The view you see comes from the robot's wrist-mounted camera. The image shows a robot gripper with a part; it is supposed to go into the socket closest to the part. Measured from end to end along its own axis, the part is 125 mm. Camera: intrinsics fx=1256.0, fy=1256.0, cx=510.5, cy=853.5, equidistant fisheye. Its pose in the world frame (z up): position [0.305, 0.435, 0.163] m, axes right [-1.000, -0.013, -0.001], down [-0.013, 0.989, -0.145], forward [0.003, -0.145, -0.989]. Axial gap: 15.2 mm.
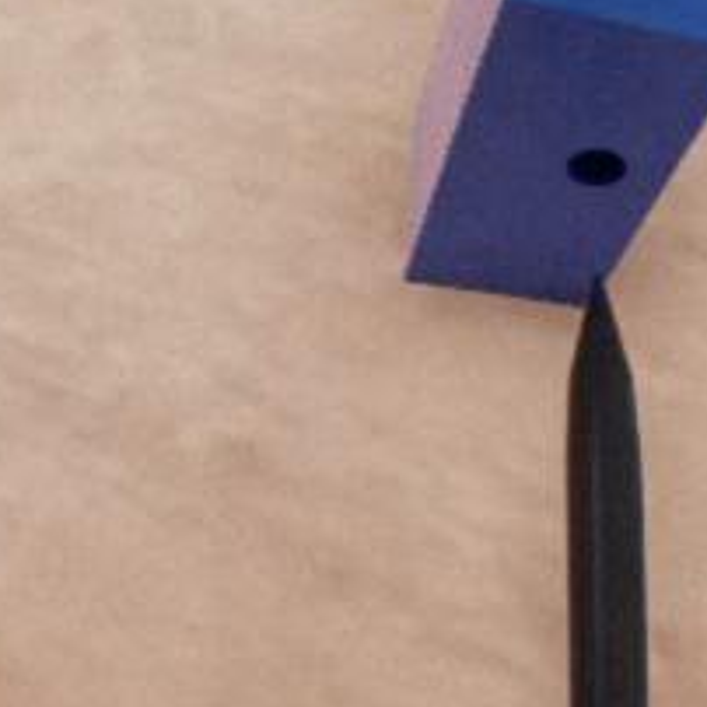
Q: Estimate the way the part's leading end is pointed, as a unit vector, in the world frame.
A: [0.02, -0.99, 0.12]
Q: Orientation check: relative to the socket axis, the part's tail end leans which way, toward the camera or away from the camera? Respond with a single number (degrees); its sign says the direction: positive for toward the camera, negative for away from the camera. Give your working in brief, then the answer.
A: If it were straight, the part would be seen about 55° from end-on
It's seen about 62° from end-on
Its tail end leans 62 - 55 = 7° away from the camera, so its leading end points toward the camera
So: -7
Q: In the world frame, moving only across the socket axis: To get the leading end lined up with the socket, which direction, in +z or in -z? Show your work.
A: Move right ≈ 0.2 mm, along [-1.00, 0.00, 0.07]
Move away from the camera ≈ -1.8 mm, along [-0.07, 0.00, -1.00]
z: 0.2 × 0.07 + -1.8 × -1.0 = 1.8 mm
So: +z
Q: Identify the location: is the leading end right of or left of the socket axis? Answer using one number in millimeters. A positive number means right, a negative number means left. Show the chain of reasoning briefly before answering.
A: Leading end at (597, 274), socket at (596, 168)
Gap along the axis ≈ 15.2 mm
Pushed straight in, it lands at (594, 177)
Its miss has a component of 1.8 px left
Scale that way ≈ 8.17 px/mm
Offset = 1.8 / 8.17 = 0.2 mm
So: -0.2
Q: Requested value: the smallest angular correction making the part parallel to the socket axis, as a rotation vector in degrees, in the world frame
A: [7, 0, -1]
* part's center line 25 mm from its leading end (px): (603, 469)
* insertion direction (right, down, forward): [0.01, -0.99, 0.14]
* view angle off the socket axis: 50 degrees
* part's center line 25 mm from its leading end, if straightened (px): (600, 459)
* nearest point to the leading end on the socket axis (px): (598, 265)
